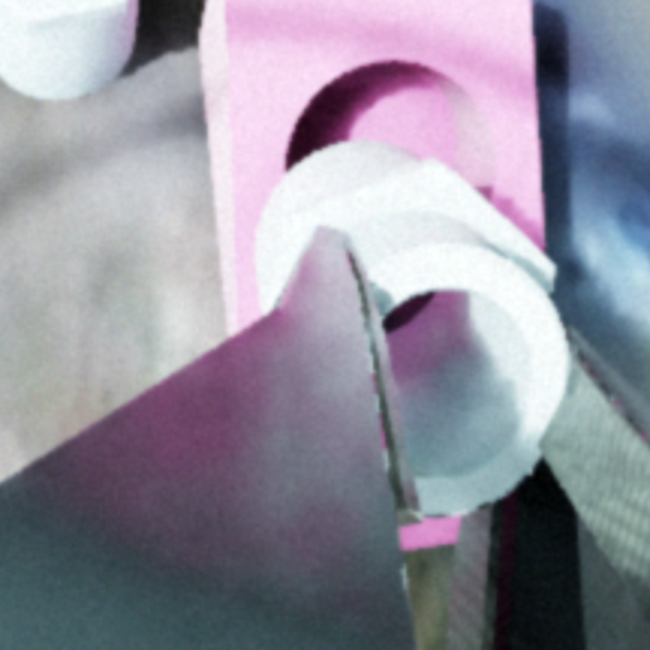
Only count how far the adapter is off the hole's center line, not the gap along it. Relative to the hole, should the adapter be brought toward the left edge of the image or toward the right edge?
It should be brought toward the right edge.
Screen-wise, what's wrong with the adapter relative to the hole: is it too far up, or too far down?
It's too far down on the screen.
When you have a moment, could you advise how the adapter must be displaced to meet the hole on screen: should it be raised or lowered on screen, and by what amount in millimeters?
Raised, 11.1 mm
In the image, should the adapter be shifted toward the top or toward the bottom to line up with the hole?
Toward the top
